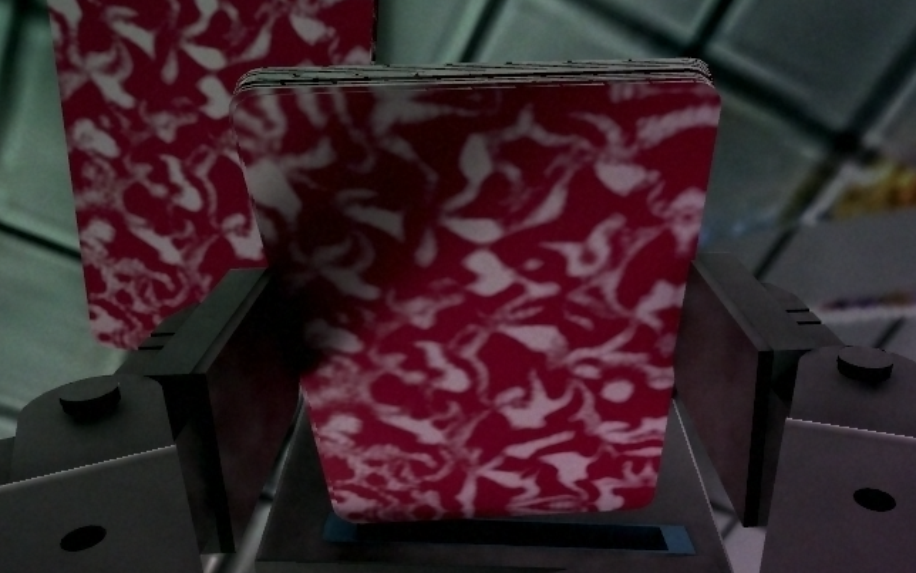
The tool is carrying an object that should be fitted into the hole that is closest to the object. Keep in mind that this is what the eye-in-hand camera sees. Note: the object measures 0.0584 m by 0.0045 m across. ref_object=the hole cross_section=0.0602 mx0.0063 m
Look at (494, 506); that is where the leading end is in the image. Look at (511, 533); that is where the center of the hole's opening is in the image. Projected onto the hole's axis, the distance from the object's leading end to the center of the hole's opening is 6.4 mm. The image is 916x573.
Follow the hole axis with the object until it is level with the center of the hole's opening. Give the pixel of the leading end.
(491, 532)

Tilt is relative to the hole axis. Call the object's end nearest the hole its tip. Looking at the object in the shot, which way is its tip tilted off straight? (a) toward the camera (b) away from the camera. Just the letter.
b

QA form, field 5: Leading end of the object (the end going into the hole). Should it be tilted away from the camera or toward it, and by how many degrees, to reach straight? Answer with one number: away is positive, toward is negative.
-14°

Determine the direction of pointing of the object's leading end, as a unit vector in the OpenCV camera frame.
[0.00, 0.74, 0.67]

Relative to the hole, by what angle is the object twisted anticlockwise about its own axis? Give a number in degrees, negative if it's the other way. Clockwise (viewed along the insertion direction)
+1

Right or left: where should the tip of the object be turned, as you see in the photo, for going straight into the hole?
left

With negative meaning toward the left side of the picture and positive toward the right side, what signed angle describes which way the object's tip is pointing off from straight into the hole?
+5°
